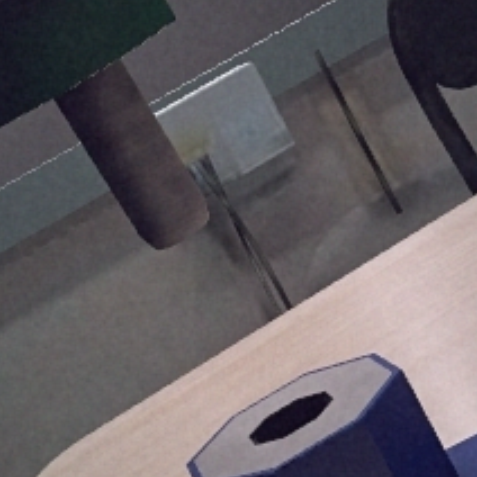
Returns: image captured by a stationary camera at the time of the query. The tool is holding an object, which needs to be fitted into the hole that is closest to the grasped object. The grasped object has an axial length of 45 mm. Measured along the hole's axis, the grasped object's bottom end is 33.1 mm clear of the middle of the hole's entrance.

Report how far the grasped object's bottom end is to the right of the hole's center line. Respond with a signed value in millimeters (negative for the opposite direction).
-0.6
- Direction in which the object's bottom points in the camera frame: [0.49, 0.81, 0.31]
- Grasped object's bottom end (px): [182, 234]

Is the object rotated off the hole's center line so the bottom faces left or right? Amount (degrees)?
Right, 2.3°
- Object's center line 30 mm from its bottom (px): [76, 61]

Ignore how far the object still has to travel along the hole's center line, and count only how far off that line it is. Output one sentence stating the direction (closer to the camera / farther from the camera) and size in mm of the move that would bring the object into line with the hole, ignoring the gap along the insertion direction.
Move it 3.4 mm closer to the camera.

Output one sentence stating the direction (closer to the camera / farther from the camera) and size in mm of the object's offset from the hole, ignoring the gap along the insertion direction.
The object is 3.4 mm farther from the camera.
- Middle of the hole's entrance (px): [290, 417]
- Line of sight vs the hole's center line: 72.6°
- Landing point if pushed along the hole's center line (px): [284, 414]
